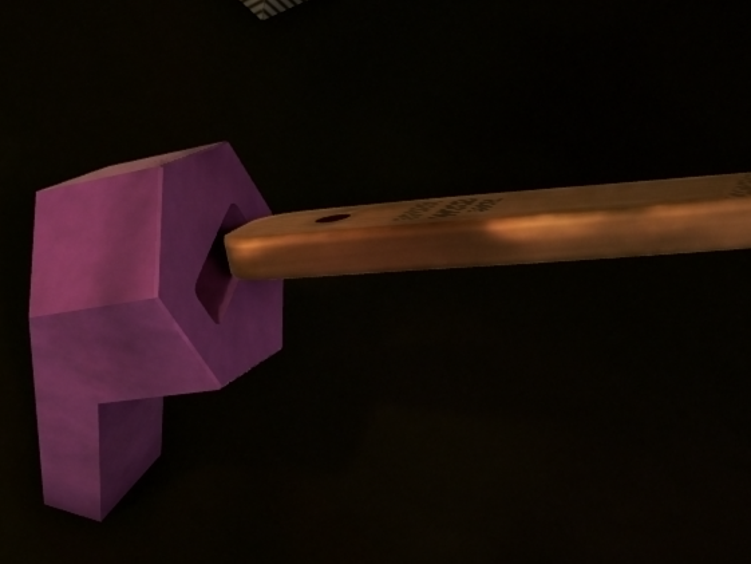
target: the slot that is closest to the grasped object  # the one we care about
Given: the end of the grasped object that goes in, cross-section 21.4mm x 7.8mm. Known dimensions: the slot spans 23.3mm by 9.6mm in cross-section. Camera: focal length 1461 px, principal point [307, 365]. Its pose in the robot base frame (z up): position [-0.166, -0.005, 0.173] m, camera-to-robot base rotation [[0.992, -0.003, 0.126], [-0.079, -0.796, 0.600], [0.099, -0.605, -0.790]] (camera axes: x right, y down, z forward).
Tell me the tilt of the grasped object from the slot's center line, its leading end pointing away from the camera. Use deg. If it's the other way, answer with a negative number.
-2

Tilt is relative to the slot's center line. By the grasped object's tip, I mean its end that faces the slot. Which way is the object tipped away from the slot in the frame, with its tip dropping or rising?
rising

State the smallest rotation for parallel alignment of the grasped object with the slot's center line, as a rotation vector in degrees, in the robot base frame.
[-2, -4, 0]

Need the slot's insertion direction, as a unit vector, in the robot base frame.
[-0.79, 0.28, -0.54]

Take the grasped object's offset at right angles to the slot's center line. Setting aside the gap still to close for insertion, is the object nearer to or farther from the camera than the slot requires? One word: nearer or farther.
farther

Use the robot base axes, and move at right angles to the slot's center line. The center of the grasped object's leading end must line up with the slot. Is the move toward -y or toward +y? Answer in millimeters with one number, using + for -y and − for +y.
2.8

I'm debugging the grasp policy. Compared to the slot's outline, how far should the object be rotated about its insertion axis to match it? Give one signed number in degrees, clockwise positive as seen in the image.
-29°

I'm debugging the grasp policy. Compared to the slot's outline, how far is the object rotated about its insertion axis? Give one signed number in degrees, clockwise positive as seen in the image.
29°

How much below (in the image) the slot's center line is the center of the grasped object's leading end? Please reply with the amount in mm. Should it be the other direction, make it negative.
-2.0

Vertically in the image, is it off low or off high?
High
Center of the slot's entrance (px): [225, 262]
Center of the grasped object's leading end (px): [236, 248]
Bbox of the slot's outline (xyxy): [196, 203, 253, 324]
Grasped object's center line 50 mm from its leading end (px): [504, 221]
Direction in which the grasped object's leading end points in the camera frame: [-0.89, 0.05, 0.45]
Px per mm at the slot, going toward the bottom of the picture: 5.7
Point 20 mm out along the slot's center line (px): [324, 245]
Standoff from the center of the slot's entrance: 1.3 mm
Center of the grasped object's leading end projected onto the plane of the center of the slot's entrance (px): [230, 249]
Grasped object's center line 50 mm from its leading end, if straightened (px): [498, 203]
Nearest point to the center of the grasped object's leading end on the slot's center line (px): [231, 261]
